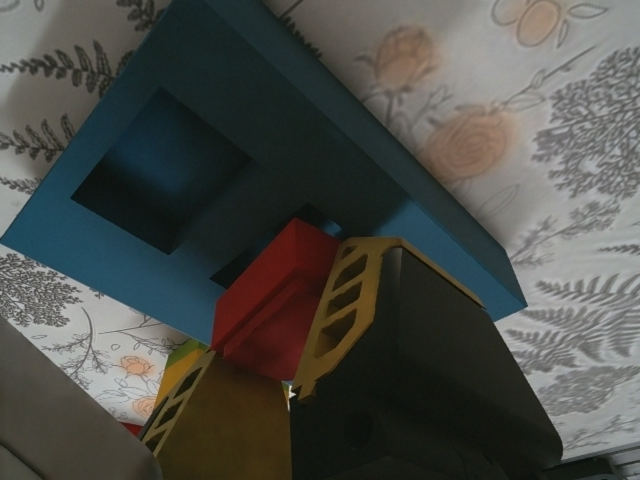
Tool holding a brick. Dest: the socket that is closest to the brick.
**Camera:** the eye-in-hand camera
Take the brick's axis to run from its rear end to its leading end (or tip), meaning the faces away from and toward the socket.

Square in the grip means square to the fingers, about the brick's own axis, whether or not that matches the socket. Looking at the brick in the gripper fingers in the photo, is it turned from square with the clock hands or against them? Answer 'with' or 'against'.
against
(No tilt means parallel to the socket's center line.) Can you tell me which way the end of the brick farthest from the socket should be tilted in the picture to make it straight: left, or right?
Left
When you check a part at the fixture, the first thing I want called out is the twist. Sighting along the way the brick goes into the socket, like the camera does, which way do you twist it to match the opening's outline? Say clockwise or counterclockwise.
clockwise
